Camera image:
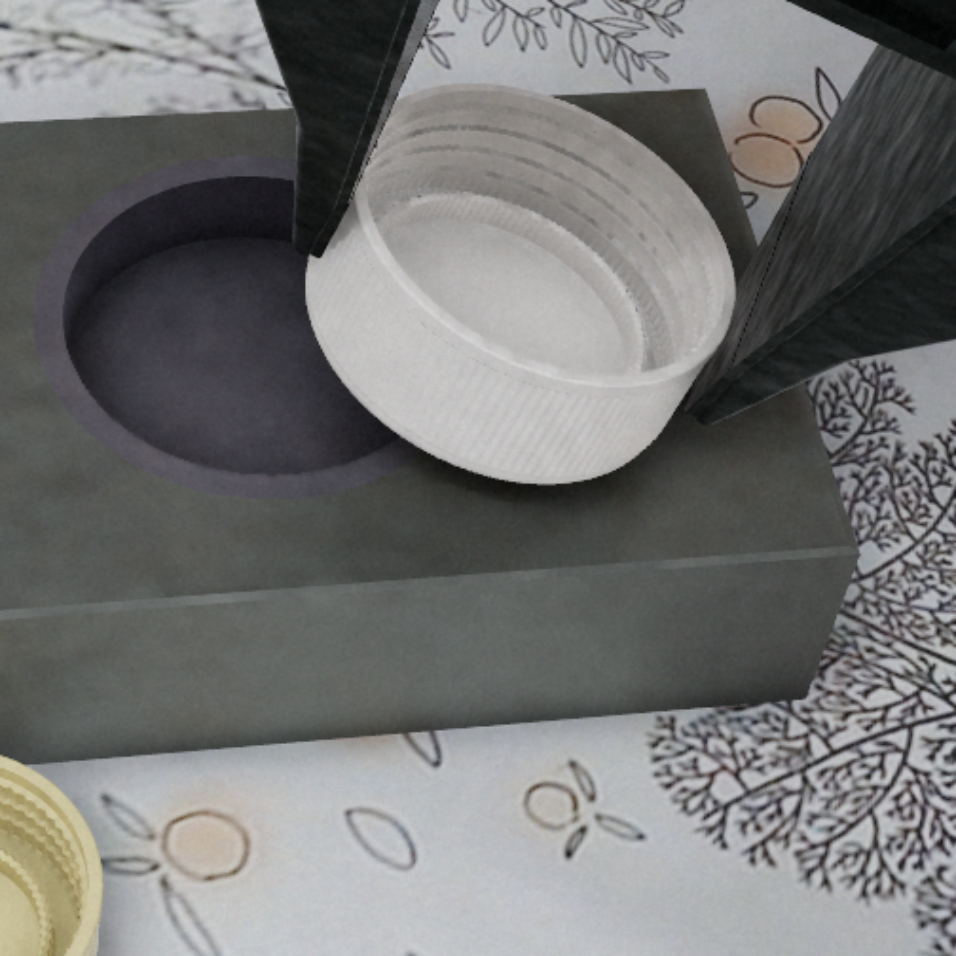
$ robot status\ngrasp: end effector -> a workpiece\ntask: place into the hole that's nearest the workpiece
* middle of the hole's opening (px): (260, 319)
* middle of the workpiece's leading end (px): (484, 338)
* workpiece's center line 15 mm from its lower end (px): (541, 237)
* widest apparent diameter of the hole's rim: 393 px
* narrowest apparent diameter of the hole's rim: 296 px
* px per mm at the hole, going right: 9.6
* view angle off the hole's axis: 41.0°
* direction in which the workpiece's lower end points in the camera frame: [-0.33, 0.66, 0.67]
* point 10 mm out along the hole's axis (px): (267, 255)
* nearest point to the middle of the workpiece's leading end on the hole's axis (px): (265, 271)
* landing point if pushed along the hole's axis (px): (475, 385)

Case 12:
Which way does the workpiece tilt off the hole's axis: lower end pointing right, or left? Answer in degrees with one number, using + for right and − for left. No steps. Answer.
-13.9

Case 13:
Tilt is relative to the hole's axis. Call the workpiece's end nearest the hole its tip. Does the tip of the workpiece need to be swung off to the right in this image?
Yes.

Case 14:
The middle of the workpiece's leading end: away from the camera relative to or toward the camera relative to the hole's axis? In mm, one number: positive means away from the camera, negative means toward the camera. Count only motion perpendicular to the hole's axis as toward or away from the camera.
-4

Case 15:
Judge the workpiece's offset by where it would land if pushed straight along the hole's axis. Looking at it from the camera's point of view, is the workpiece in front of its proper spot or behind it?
front

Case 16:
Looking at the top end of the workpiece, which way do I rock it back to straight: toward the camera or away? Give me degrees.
Toward the camera, 5.5°

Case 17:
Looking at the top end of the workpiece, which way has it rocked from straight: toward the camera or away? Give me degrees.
Away from the camera, 5.5°
